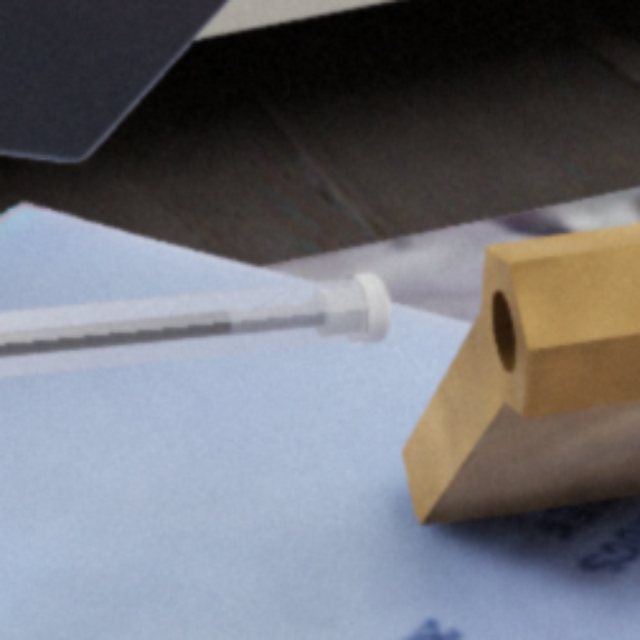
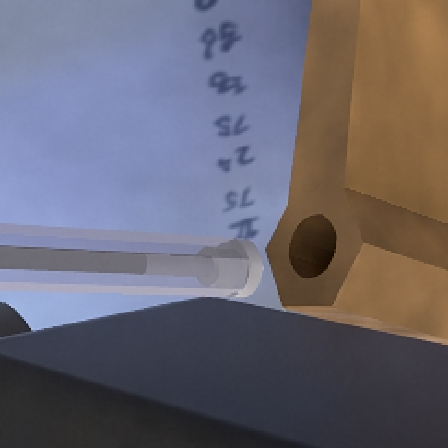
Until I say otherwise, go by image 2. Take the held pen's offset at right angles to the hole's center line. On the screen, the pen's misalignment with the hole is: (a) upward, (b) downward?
(b) downward
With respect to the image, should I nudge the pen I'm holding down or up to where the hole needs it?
up
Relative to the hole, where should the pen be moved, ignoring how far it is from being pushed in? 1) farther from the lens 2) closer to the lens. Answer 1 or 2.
1
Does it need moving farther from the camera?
Yes.
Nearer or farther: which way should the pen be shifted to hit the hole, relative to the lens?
Farther
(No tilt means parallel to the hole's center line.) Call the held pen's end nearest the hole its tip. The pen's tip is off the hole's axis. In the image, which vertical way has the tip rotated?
Up
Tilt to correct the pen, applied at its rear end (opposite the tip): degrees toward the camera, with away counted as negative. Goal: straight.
-2°
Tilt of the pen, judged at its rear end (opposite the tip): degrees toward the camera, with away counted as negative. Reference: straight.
2°
